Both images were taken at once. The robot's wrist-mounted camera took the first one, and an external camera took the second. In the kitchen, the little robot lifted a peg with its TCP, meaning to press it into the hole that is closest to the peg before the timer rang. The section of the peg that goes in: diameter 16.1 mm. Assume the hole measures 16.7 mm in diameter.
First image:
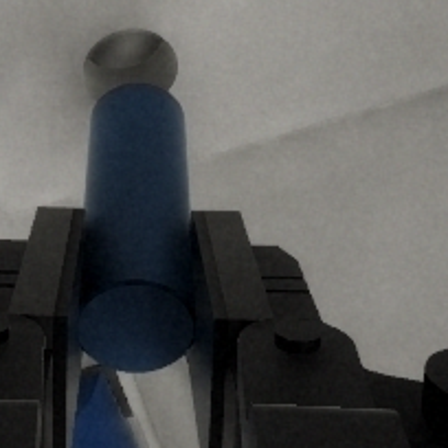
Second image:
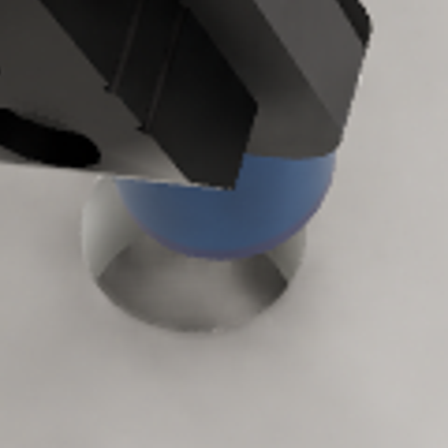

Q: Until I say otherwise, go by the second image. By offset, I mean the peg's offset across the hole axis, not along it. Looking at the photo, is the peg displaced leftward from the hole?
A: No
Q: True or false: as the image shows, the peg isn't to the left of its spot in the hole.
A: True
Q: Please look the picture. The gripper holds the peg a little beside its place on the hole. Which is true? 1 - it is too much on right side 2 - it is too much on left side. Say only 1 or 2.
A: 1
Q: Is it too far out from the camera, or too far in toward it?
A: Too far in toward the camera, 0.9 mm.
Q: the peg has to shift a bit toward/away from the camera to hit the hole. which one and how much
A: away, 0.9 mm
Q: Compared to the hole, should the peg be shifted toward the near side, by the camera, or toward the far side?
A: Toward the far side, 0.9 mm.
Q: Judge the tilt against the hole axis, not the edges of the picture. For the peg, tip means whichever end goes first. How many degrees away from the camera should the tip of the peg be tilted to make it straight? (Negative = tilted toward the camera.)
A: -7°
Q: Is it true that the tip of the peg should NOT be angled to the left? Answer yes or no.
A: no
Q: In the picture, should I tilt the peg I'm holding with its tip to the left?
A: Yes
